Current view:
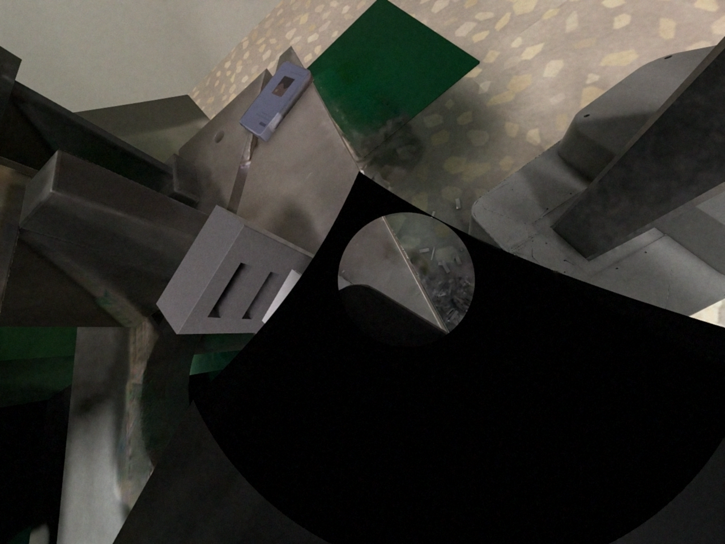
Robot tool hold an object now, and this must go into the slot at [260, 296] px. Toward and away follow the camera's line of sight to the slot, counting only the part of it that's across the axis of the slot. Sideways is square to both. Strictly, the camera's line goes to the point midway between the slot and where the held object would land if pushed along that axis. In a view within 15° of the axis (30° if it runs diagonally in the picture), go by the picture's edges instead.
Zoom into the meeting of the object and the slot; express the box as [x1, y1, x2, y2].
[140, 150, 340, 350]
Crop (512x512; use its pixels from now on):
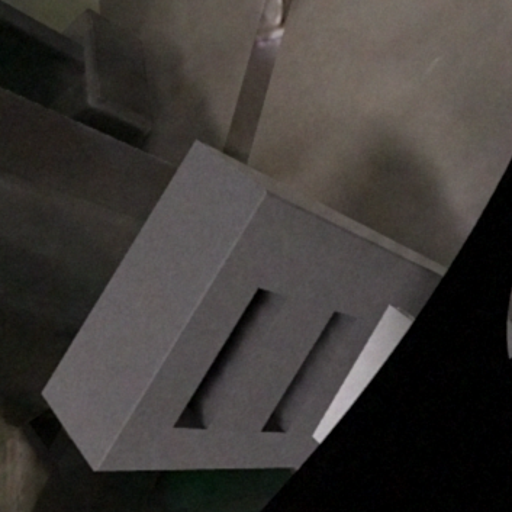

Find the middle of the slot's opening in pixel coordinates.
(309, 373)

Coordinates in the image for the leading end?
(356, 371)

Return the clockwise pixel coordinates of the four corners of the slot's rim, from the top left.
(334, 310), (357, 317), (286, 433), (260, 431)

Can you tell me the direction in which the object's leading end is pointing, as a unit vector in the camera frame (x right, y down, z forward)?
[-0.77, -0.49, 0.42]

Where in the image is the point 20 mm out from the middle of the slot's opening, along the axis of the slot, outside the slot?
(349, 410)

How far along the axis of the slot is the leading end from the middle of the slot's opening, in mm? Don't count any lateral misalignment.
34 mm

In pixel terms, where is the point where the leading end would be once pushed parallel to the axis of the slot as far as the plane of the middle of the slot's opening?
(278, 303)

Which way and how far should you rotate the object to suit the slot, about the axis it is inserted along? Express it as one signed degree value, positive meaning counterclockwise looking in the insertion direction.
-2°

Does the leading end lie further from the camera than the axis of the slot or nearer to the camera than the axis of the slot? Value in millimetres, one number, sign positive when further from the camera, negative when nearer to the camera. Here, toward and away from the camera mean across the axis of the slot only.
-28

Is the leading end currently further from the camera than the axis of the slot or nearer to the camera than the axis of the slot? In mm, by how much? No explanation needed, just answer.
Nearer, 28 mm

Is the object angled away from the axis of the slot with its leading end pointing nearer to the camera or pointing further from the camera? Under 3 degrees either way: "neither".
neither

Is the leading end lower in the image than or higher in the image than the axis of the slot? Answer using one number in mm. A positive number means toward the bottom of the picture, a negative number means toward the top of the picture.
-8

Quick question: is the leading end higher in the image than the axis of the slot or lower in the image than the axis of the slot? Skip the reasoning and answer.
Higher
